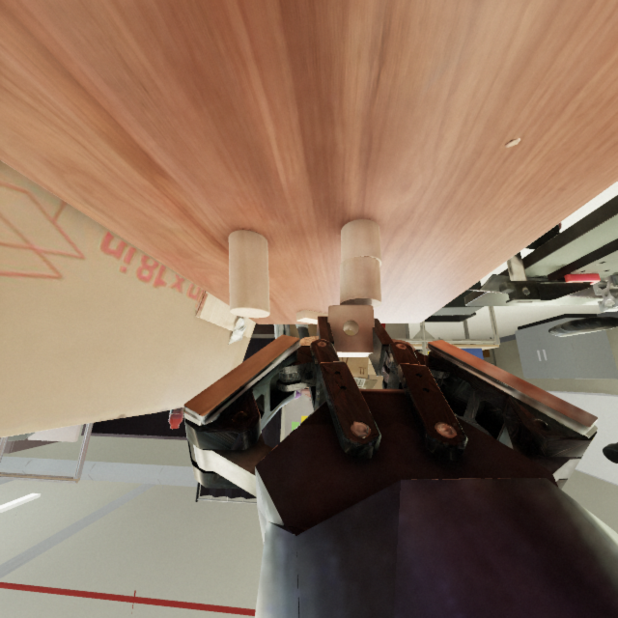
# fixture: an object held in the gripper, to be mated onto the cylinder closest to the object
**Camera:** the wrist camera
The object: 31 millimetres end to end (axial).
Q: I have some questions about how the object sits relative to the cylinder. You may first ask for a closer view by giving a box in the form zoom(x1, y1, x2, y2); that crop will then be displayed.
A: zoom(300, 270, 410, 380)
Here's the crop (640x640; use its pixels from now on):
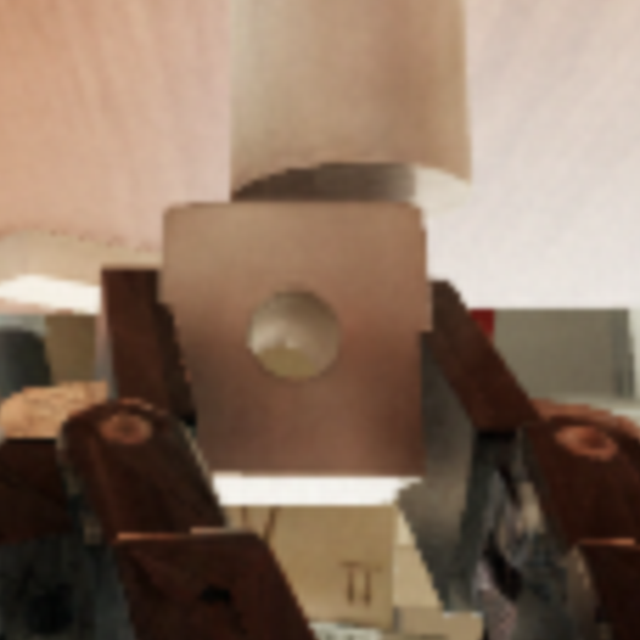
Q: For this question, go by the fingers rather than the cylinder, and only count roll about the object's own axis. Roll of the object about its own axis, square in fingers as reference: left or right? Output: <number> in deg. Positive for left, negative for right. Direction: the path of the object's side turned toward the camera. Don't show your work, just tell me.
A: +7
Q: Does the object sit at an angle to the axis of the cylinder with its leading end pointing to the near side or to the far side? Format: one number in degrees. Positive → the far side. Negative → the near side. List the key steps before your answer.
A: If it were straight, the object would be seen about 75° from end-on
It's seen about 74° from end-on
Its back end leans 75 - 74 = 1° to the near side, so its leading end points to the far side
=> +1
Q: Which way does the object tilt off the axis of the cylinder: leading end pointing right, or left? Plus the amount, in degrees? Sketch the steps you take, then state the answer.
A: Leading end at [284, 235]
30 mm back along its center line: [288, 488]
If it were straight, that would be at [290, 489]
The difference has a component of 1.5 px left
At about 8.87 px/mm, that's 1.5 / 8.87 = 0.2 mm
Its back end leans asin(0.2 / 30) = 0° that way
=> 0°
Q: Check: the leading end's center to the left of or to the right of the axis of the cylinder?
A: Left
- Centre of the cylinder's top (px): [349, 200]
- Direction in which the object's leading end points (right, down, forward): [0.03, -0.96, 0.28]
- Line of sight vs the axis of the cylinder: 74°
